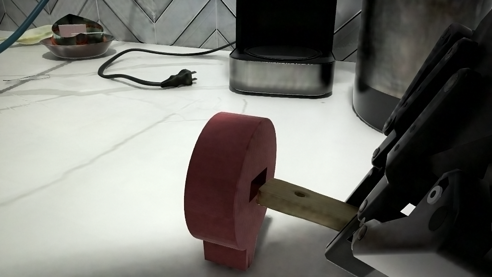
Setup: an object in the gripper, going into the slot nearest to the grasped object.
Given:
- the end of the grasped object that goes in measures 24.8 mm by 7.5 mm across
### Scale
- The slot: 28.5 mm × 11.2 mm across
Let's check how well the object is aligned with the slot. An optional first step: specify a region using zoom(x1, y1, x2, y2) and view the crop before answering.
zoom(200, 130, 340, 270)
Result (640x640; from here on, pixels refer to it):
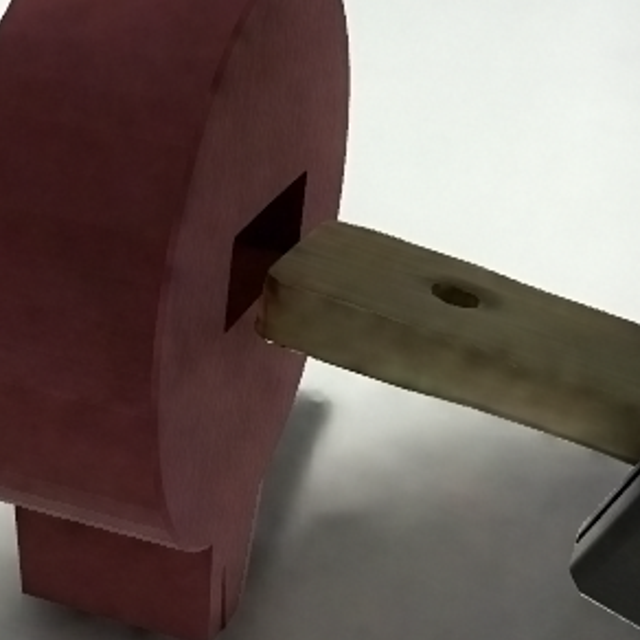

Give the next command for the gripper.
Swing the object's rear end 6 deg up in the image, pivoting on its leading end. Shift the object 2.3 mm up in the image and 2.3 mm toward the camera. Then slide it straight in.

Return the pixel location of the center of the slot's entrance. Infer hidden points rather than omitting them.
[268, 246]

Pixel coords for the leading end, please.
[288, 271]

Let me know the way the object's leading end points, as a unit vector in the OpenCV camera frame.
[-0.91, -0.26, 0.31]

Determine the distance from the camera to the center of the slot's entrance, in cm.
19.0 cm

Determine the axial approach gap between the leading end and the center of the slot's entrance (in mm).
2.3 mm

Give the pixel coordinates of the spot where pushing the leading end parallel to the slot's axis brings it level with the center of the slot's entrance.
[269, 267]

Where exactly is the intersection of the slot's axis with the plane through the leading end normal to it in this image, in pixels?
[287, 250]
